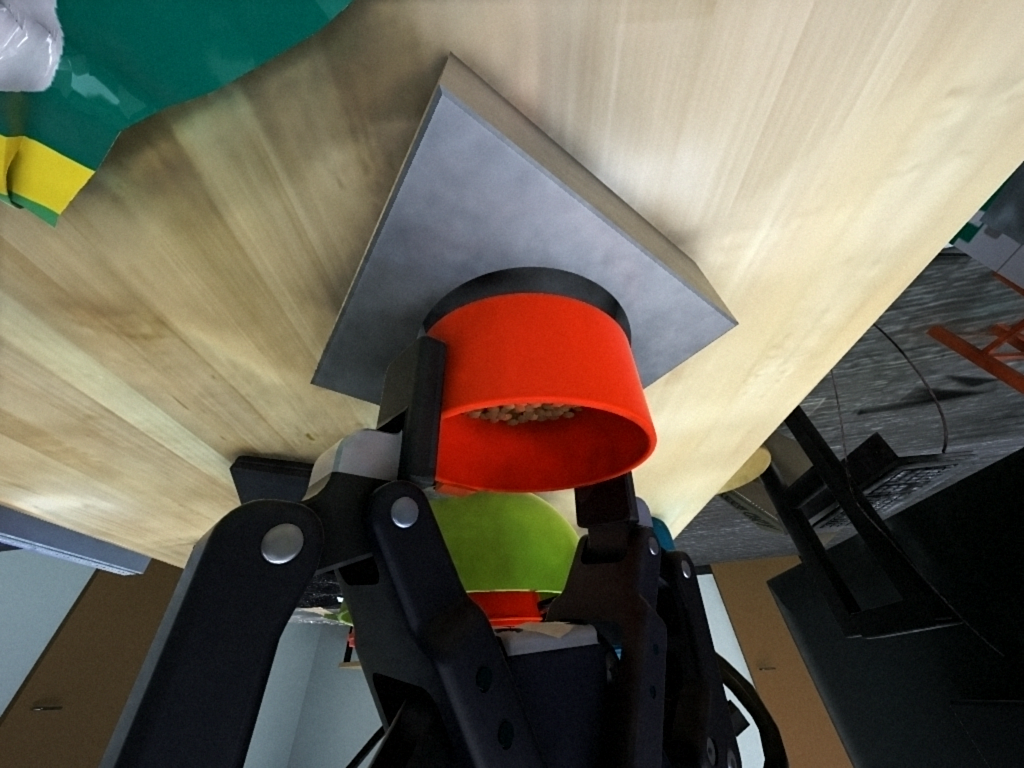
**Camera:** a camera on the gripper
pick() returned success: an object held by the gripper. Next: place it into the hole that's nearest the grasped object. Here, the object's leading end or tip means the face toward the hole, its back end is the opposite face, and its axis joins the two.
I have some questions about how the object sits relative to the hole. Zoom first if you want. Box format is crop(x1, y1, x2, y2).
crop(330, 110, 770, 550)
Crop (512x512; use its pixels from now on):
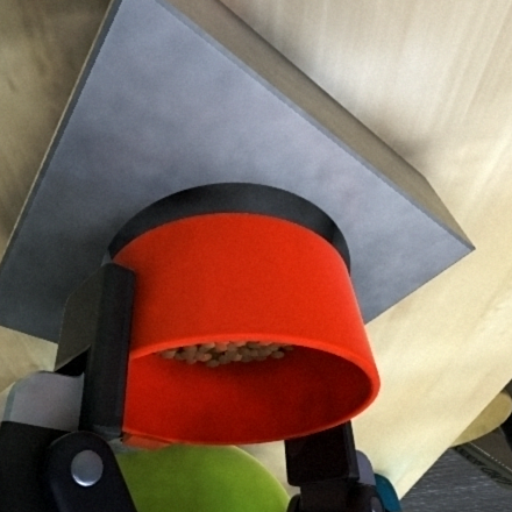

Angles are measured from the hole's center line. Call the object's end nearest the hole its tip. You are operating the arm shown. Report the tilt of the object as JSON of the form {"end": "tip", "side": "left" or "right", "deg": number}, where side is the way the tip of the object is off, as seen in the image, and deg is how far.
{"end": "tip", "side": "right", "deg": 3}

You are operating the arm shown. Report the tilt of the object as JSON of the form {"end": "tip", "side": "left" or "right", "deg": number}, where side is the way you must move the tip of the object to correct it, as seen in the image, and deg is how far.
{"end": "tip", "side": "left", "deg": 3}

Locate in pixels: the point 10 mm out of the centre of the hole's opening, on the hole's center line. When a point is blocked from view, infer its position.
(228, 315)

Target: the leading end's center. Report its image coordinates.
(224, 299)

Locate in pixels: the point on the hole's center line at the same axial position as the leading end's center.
(227, 309)

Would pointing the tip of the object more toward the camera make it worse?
Yes

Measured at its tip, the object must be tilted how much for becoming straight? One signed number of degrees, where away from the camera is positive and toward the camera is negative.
+8°

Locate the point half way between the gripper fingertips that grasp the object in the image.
(223, 308)

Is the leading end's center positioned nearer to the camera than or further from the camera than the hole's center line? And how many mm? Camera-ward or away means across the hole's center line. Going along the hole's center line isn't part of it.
4.6 mm nearer

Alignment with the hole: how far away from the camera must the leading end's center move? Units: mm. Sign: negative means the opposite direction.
4.6

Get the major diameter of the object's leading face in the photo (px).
246

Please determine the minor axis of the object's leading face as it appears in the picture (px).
143

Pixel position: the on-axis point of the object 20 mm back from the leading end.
(227, 359)

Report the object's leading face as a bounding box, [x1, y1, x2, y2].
[102, 210, 348, 354]

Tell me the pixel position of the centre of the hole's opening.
(226, 292)

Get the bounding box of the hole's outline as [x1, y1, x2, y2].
[101, 182, 350, 362]

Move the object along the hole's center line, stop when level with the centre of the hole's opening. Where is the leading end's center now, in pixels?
(223, 282)

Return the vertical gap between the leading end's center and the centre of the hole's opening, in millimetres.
7.6

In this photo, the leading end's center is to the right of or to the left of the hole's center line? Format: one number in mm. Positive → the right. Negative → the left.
-0.6
